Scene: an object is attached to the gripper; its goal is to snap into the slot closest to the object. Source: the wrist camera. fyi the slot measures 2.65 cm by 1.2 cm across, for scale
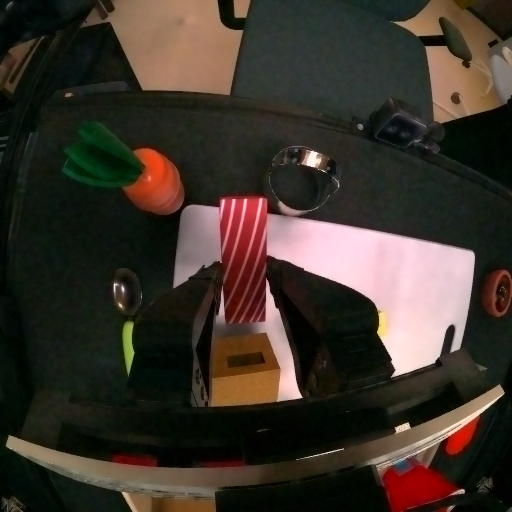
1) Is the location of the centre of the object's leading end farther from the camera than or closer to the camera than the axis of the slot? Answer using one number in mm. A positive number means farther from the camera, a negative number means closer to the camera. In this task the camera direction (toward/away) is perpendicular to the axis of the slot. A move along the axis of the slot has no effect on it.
0
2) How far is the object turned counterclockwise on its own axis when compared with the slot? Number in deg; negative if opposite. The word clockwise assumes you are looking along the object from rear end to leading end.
-3
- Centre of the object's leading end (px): (244, 318)
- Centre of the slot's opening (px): (245, 359)
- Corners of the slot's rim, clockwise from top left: (226, 356), (261, 351), (265, 362), (228, 368)
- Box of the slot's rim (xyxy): [226, 351, 265, 368]
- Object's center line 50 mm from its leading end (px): (243, 243)
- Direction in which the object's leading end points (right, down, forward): [0.00, 0.94, 0.35]
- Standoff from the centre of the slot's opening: 37 mm
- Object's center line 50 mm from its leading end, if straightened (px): (243, 244)
